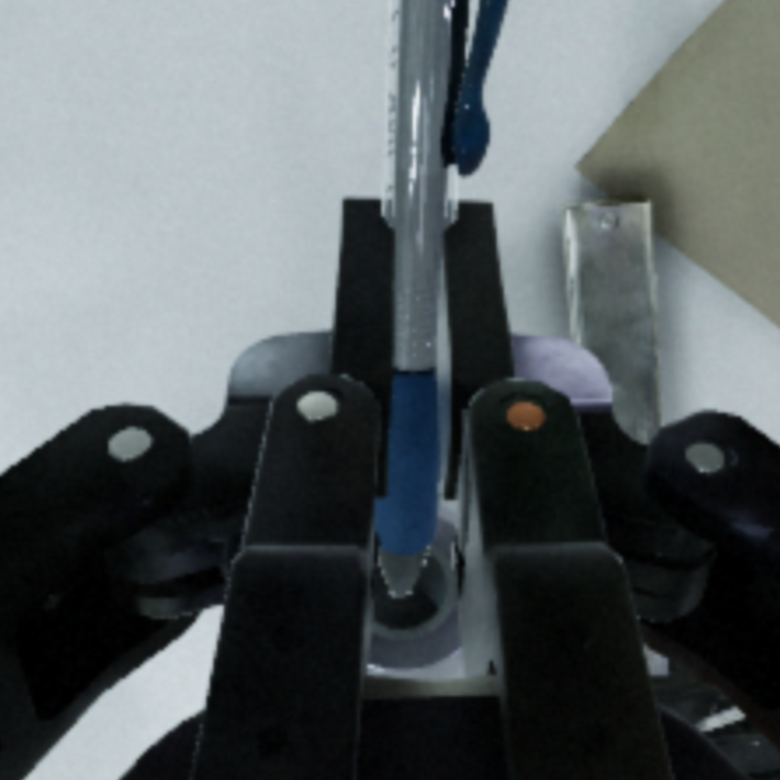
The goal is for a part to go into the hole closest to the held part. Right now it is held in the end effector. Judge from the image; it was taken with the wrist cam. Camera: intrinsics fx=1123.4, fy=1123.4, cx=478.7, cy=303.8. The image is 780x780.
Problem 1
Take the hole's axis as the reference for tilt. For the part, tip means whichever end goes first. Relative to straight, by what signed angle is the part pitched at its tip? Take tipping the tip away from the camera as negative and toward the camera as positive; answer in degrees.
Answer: +14°
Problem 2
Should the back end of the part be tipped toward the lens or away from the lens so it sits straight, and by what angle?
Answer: Toward the lens, 14°
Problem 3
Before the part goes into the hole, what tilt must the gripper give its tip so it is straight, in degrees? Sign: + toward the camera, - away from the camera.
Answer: -14°
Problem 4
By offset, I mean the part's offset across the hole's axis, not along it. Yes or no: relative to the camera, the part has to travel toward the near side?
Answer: No
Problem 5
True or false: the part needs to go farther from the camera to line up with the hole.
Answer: True
